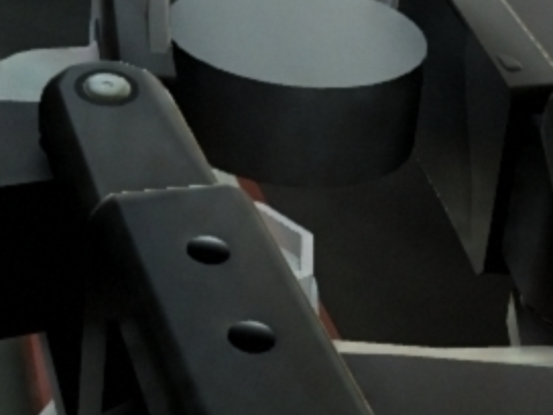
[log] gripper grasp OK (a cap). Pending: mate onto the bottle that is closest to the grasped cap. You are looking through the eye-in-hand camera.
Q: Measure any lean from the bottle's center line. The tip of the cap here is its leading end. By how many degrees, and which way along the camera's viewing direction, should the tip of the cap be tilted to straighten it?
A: 3° toward the camera
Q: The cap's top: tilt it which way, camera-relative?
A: Away from the camera.
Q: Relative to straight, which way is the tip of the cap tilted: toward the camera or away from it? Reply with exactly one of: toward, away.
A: away
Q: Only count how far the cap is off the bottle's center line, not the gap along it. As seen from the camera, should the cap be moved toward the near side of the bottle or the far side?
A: far
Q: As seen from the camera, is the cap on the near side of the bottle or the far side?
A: near
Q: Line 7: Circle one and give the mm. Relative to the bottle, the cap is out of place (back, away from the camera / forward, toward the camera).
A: Forward, toward the camera, 6.6 mm
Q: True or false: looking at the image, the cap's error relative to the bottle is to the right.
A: True
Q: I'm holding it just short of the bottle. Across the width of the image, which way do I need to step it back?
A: To the left.
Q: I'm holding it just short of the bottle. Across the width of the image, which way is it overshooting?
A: To the right.
